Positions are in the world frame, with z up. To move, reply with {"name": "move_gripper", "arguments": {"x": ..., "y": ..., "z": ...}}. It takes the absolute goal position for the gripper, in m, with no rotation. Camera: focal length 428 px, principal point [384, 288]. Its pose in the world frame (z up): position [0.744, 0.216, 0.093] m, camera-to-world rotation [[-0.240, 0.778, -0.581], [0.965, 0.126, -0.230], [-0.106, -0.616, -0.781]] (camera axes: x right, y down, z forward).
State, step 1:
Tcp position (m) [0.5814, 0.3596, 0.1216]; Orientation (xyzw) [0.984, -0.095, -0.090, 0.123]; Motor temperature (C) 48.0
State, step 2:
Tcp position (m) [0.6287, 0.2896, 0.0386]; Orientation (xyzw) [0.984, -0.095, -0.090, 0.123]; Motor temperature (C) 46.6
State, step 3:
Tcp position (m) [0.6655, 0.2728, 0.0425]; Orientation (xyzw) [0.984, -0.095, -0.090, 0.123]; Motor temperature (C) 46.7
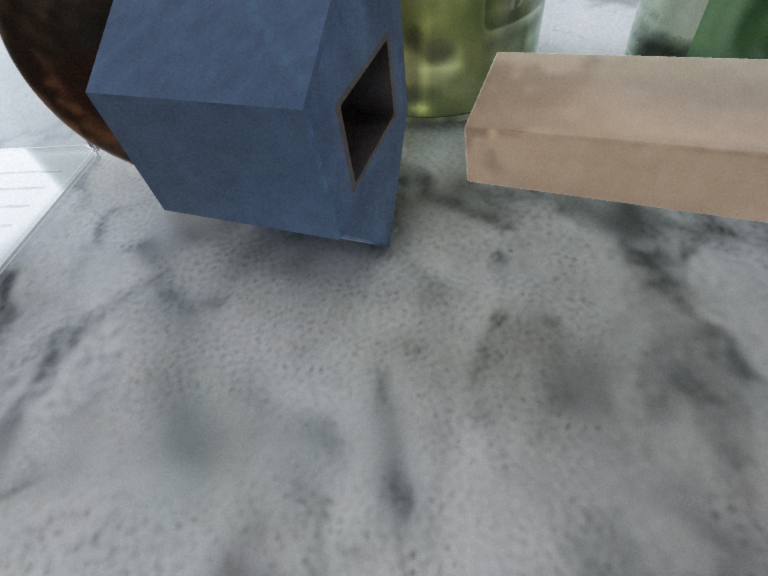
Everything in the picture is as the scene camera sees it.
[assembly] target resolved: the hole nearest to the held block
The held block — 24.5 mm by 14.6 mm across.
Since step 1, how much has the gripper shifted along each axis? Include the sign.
[0.0841, -0.0868, -0.0791]
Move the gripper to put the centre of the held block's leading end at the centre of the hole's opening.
{"name": "move_gripper", "arguments": {"x": 0.6687, "y": 0.2491, "z": 0.0450}}
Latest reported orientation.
[0.984, -0.095, -0.090, 0.123]
